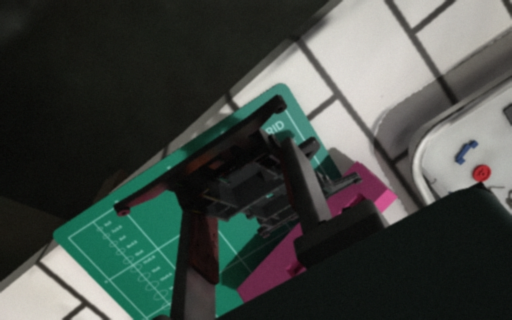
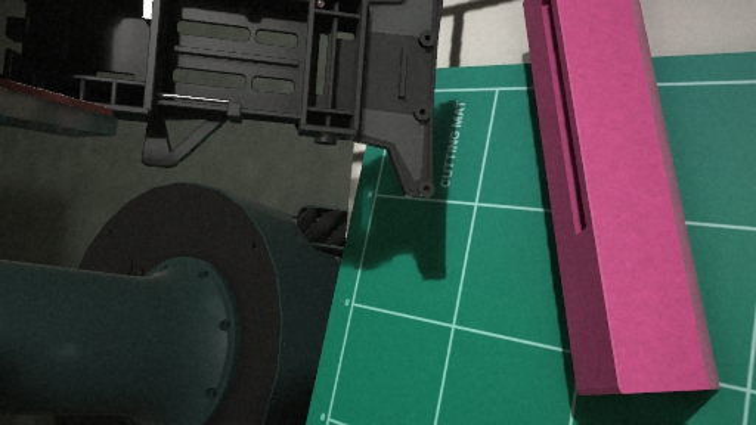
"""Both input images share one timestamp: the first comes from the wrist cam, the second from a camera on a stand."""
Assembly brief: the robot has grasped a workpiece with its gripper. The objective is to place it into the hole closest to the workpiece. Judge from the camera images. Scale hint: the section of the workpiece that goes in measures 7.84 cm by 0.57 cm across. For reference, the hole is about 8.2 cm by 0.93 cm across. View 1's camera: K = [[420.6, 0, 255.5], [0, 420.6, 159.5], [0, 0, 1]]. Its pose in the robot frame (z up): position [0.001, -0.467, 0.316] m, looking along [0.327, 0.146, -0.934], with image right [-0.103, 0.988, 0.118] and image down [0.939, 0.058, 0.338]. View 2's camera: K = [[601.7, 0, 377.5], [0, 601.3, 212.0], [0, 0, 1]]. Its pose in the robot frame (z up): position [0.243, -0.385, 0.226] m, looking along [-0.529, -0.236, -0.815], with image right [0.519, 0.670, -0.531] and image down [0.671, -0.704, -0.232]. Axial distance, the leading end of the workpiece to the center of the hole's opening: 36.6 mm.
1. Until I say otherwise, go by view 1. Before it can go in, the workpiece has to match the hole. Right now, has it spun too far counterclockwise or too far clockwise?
clockwise

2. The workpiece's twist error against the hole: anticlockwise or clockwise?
The twist error is clockwise.

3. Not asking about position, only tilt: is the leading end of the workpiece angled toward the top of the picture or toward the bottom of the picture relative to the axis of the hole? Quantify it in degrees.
up, 0.3°

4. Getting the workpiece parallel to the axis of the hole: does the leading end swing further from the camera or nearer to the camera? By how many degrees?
nearer, 10.6°

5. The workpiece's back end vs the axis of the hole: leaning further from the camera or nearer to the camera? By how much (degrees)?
nearer, 10.6°

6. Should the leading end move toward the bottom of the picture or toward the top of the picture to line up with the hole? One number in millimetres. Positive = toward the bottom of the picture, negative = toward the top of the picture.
14.7

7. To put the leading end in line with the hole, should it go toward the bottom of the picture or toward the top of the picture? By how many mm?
down, 14.7 mm

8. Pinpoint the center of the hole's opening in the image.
(325, 235)

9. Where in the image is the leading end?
(310, 207)

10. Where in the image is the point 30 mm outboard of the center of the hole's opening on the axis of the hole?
(306, 228)

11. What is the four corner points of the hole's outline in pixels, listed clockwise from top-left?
(359, 191), (368, 200), (292, 278), (285, 269)

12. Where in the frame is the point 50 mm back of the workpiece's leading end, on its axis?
(283, 193)

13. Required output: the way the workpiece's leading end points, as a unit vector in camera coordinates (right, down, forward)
[0.43, 0.25, 0.87]

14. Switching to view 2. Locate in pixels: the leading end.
(439, 79)

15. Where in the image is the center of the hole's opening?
(561, 105)

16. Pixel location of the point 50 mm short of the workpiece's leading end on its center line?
(285, 60)

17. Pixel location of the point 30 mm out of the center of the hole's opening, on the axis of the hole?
(466, 108)

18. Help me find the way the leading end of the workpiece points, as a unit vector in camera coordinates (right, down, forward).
[0.98, 0.08, 0.17]

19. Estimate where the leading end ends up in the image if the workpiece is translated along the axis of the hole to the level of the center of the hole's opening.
(551, 75)

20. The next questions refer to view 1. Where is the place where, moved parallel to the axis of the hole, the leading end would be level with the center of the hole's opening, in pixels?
(333, 217)

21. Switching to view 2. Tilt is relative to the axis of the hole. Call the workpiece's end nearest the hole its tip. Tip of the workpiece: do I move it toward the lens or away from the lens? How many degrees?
Toward the lens, 6.8°
